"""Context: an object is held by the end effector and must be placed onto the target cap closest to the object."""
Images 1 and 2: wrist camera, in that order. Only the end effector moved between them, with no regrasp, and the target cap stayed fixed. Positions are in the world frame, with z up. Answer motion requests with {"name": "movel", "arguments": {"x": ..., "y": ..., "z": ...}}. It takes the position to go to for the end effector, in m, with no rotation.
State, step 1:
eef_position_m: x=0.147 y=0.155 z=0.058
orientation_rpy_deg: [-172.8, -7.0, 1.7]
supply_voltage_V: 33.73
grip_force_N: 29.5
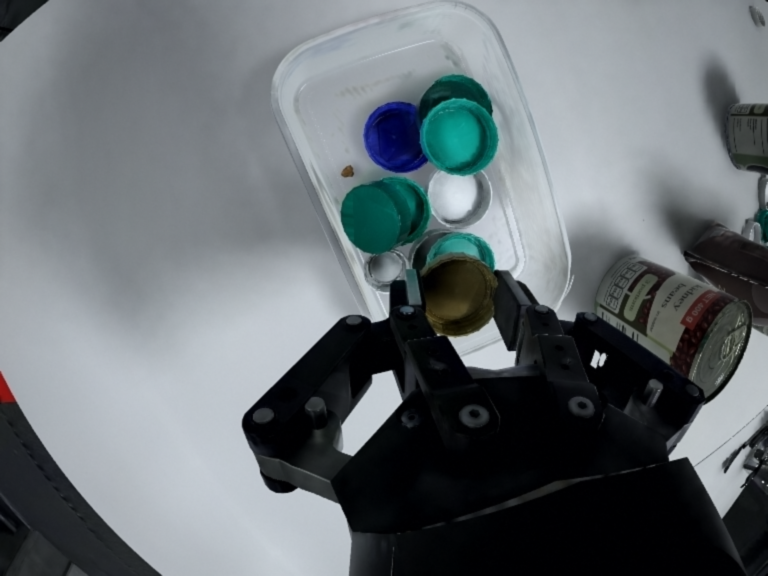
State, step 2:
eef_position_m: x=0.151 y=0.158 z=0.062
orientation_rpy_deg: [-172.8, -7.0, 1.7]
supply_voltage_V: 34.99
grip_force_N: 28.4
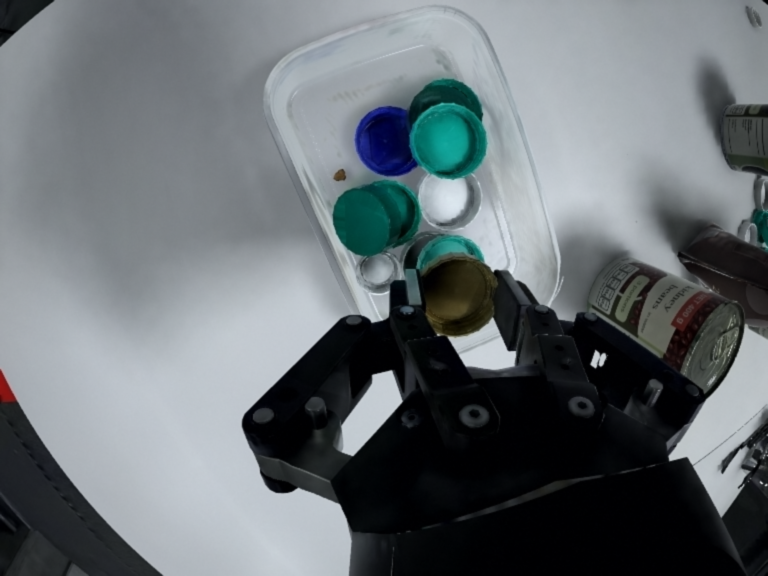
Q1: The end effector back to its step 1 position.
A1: {"name": "movel", "arguments": {"x": 0.147, "y": 0.155, "z": 0.058}}

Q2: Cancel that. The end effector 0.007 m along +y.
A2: {"name": "movel", "arguments": {"x": 0.151, "y": 0.165, "z": 0.062}}
